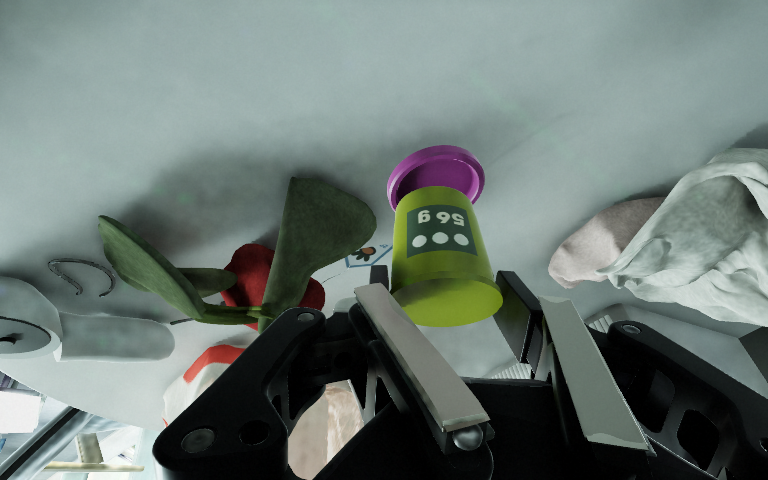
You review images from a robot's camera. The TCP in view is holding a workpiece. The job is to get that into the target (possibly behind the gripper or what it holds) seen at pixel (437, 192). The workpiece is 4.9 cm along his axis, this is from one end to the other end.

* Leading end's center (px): [433, 211]
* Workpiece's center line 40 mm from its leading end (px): [438, 285]
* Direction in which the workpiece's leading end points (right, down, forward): [0.02, -0.83, 0.56]
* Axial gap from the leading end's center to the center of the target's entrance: 0.0146 m
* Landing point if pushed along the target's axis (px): [427, 190]
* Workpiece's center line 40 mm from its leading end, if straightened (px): [454, 280]
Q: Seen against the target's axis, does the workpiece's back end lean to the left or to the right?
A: Left
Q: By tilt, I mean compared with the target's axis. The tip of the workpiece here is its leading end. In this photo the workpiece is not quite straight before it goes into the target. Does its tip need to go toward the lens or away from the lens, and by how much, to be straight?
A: Away from the lens, 2°
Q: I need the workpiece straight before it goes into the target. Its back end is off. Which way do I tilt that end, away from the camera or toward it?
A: Toward the camera.
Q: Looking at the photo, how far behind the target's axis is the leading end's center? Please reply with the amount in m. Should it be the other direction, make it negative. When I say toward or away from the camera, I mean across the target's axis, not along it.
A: -0.0039
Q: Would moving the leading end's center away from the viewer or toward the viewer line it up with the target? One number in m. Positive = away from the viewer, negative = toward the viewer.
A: +0.0039
